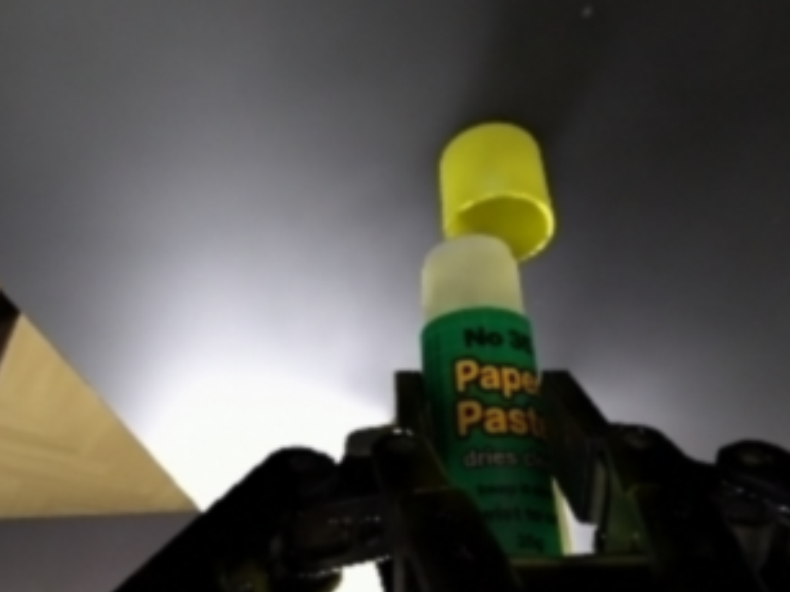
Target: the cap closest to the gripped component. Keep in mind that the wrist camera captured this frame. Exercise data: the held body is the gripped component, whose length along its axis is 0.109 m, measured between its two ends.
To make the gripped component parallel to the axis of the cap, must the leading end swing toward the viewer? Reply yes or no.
No

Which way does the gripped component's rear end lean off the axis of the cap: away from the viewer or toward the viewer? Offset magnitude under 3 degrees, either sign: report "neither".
Away

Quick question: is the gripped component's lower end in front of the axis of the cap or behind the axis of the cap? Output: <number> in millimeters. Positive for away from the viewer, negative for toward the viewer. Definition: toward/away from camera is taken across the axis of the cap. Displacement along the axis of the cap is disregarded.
5.6

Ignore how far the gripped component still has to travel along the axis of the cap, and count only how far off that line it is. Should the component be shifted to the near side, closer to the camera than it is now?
Yes

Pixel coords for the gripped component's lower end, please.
[467, 258]

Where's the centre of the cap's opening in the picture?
[498, 232]

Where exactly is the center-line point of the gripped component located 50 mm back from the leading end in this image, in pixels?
[483, 423]

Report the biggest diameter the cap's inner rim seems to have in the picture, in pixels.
101 px

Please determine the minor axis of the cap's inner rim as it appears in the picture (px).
66 px

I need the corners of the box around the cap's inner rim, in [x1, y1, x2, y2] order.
[449, 197, 549, 263]

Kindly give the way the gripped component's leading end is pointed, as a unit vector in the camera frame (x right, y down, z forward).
[-0.02, -0.89, 0.45]

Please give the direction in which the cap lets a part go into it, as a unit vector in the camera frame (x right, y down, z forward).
[0.01, -0.83, 0.55]

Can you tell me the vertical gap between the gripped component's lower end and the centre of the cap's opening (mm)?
3.2 mm

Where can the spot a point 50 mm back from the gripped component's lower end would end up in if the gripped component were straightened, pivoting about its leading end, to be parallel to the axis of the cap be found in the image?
[482, 414]

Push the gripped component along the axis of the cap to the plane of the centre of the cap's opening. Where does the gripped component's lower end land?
[466, 250]

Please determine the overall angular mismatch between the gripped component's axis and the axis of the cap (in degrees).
7 degrees
